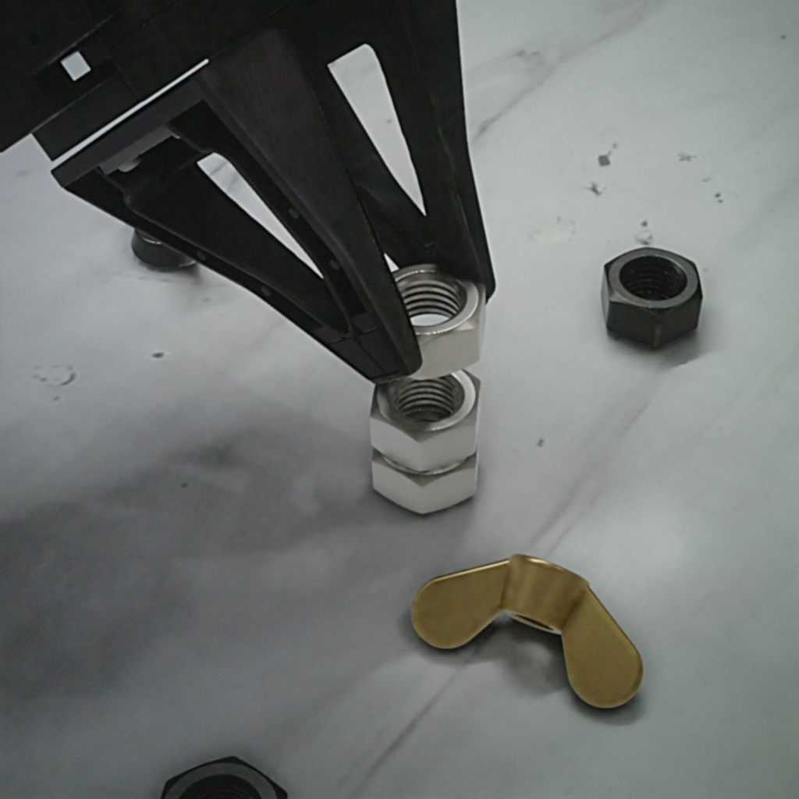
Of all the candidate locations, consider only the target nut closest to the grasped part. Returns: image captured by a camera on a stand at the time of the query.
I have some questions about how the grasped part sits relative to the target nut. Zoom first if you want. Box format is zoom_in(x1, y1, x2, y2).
zoom_in(270, 260, 490, 480)
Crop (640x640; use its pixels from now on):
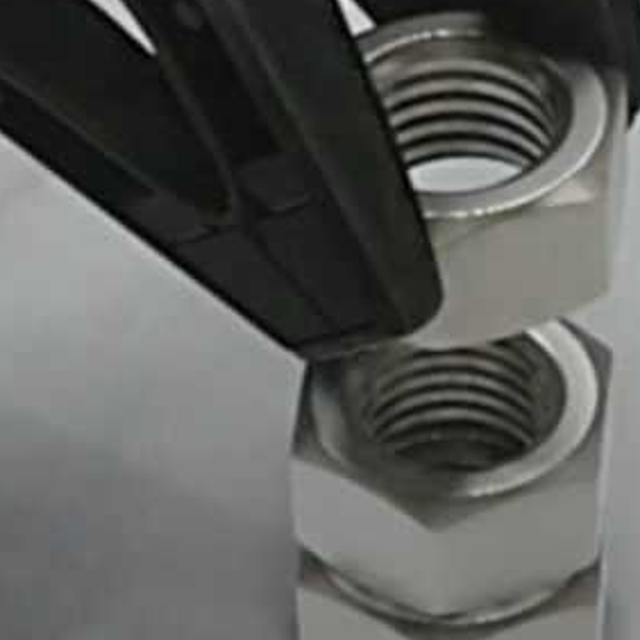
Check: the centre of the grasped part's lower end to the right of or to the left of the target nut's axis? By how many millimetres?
0.4 mm right
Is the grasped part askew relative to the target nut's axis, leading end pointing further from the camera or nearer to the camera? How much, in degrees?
1 deg nearer
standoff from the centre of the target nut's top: 16.4 mm
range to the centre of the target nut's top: 33.2 cm
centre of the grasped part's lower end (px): [460, 235]
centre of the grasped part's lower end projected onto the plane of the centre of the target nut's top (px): [461, 390]
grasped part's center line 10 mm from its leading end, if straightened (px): [460, 134]
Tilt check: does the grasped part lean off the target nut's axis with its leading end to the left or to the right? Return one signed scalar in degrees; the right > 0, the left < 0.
+3
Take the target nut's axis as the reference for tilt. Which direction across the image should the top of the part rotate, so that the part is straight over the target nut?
Right
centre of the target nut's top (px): [455, 389]
